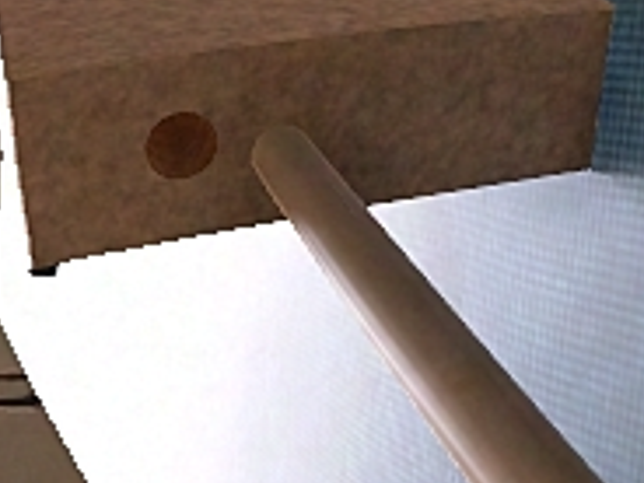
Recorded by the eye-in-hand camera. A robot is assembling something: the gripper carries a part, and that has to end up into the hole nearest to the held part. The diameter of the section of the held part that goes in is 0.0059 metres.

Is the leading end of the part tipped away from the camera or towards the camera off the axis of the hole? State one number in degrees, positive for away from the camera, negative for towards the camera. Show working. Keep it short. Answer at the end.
Leading end at x=277, y=149
30 mm back along its center line: x=433, y=355
If it were straight, that would be at x=411, y=355
The difference has a component of 11.7 px away from the camera
At about 11.16 px/mm, that's 11.7 / 11.16 = 1.0 mm
Its back end leans asin(1.0 / 30) = 2° that way, so its leading end points towards the camera
So: -2
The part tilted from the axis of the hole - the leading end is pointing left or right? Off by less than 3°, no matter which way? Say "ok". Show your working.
Leading end at x=277, y=149
30 mm back along its center line: x=433, y=355
If it were straight, that would be at x=411, y=355
The difference has a component of 19.7 px right
At about 15.4 px/mm, that's 19.7 / 15.4 = 1.3 mm
Its back end leans asin(1.3 / 30) = 2° that way, so its leading end points left
So: ok
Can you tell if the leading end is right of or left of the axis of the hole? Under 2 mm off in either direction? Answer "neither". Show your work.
Leading end at x=277, y=149, hole at x=181, y=146
Gap along the axis ≈ 6.6 mm
Pushed straight in, it lands at x=257, y=116
Its miss has a component of 80.7 px right
Scale that way ≈ 11.29 px/mm
Offset = 80.7 / 11.29 = 7.1 mm
So: right
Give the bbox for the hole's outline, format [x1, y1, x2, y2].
[145, 111, 217, 179]
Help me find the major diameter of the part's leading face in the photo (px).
61 px
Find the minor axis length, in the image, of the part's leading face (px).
50 px
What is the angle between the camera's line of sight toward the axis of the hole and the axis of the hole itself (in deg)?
29°
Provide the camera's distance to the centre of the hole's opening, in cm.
10.3 cm
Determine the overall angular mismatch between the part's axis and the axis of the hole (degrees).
3°
